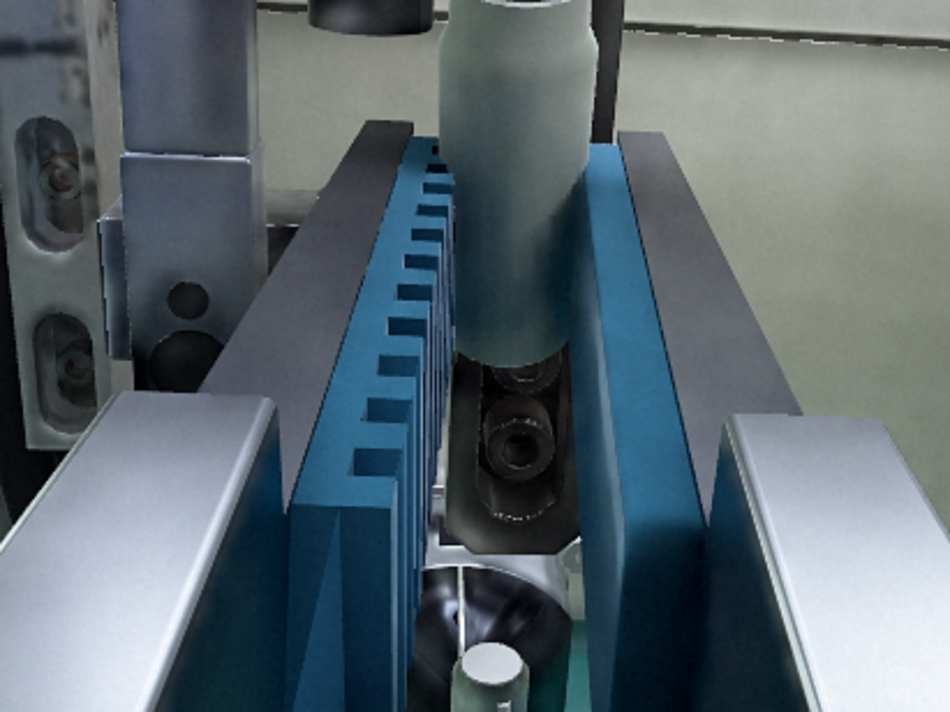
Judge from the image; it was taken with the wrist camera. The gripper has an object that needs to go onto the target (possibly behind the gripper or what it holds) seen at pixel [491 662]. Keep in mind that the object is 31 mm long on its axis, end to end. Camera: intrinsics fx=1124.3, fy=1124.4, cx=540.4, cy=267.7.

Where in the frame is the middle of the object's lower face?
[506, 324]

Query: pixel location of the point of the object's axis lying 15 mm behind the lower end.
[512, 173]

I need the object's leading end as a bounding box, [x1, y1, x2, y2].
[439, 282, 572, 370]

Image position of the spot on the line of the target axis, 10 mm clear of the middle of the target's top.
[497, 574]

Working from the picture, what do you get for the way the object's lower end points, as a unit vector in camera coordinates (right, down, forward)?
[-0.05, 0.78, 0.62]

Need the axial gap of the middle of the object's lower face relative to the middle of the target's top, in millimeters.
36.4

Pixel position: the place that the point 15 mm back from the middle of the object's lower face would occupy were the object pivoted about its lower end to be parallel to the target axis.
[517, 147]

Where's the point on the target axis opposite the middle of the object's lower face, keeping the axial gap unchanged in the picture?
[513, 311]

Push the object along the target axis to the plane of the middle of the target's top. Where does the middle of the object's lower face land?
[484, 682]

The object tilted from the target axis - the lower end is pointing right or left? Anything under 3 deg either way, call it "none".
none

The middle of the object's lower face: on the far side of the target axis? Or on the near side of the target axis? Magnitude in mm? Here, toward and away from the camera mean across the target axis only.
2.9 mm to the near side

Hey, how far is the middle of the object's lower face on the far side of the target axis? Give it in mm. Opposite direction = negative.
-2.9

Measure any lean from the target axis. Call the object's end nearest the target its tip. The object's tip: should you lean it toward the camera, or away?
toward

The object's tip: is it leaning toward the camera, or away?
away
